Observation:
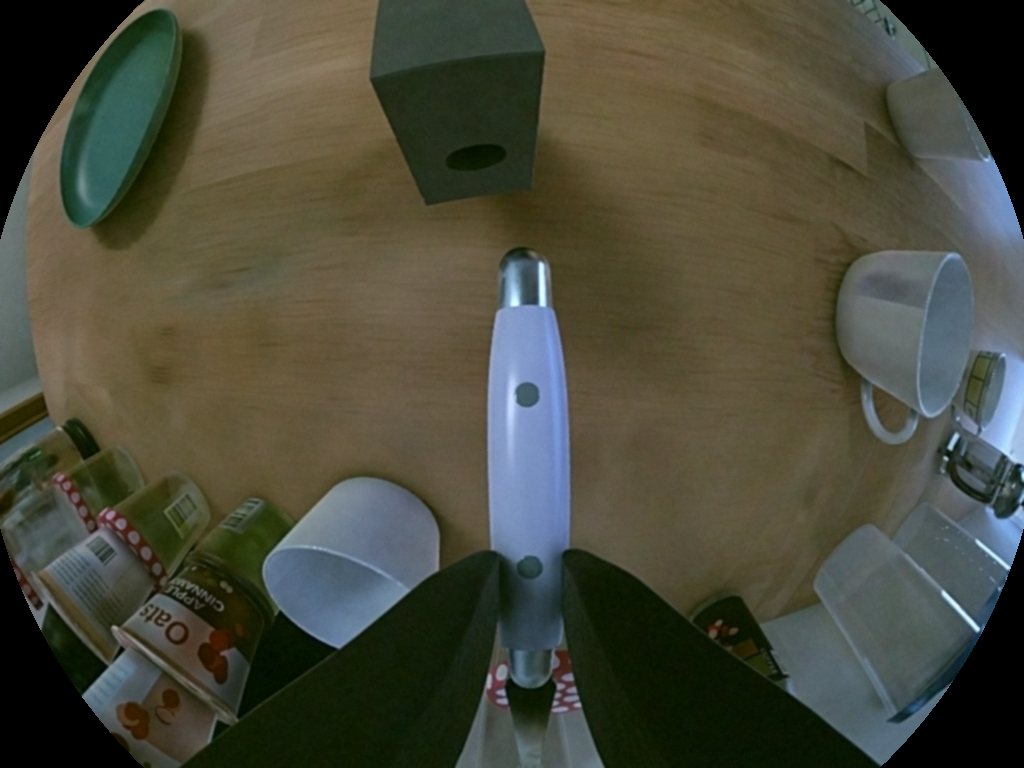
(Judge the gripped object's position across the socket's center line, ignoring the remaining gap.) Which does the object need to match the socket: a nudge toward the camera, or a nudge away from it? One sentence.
It needs a nudge away from the camera.

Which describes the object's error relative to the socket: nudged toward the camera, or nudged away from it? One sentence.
It's nudged toward the camera.

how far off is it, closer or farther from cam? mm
closer, 4.5 mm

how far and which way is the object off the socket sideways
8.4 mm right

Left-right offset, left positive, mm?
-8.4 mm

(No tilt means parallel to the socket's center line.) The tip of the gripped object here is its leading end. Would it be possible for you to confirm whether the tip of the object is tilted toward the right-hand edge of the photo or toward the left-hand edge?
It is tilted toward the right-hand edge.

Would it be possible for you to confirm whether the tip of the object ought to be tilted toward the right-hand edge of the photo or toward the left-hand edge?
It ought to be tilted toward the left-hand edge.

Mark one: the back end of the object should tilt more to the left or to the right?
right

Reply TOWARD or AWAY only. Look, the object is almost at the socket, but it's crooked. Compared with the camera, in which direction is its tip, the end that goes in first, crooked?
AWAY

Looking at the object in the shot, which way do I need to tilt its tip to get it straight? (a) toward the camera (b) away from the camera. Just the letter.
a
